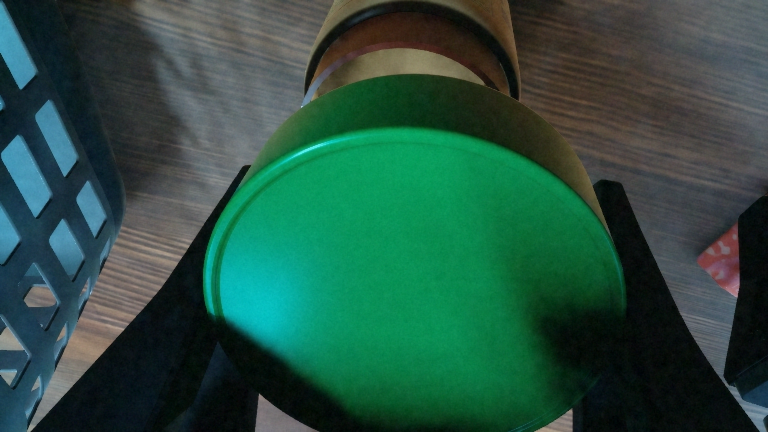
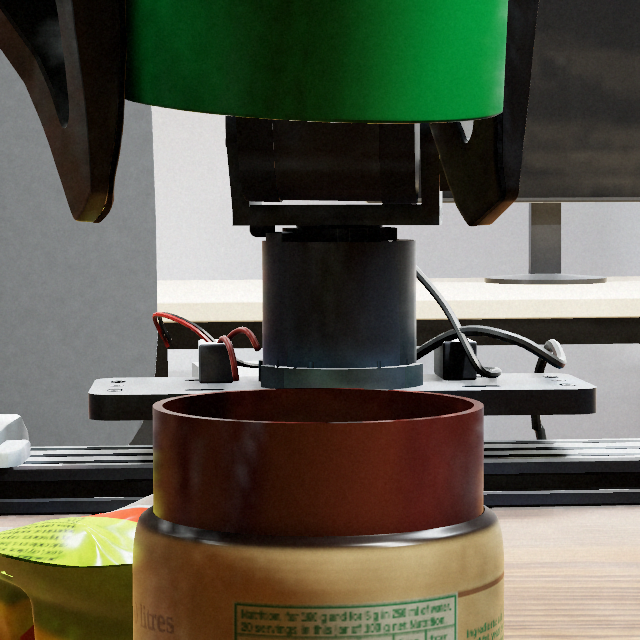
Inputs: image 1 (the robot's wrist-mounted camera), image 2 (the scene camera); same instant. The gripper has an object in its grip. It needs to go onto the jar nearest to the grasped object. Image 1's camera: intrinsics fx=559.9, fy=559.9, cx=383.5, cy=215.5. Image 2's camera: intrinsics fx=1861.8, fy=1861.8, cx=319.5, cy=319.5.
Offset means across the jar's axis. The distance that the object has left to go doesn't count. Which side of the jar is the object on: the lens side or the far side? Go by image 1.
the lens side

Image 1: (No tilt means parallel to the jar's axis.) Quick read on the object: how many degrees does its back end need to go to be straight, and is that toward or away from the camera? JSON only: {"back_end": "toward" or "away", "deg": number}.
{"back_end": "away", "deg": 9}

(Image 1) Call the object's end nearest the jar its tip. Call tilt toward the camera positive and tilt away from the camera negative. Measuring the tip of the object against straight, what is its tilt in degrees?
-9°

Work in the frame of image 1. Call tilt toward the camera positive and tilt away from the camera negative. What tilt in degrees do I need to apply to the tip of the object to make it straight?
+9°

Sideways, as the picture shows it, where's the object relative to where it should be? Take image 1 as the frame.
Too far right

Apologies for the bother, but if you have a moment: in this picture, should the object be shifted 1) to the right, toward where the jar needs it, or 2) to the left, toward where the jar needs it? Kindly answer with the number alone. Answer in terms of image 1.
2

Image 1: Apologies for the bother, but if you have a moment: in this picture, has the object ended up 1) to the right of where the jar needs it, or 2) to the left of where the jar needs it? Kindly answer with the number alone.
1
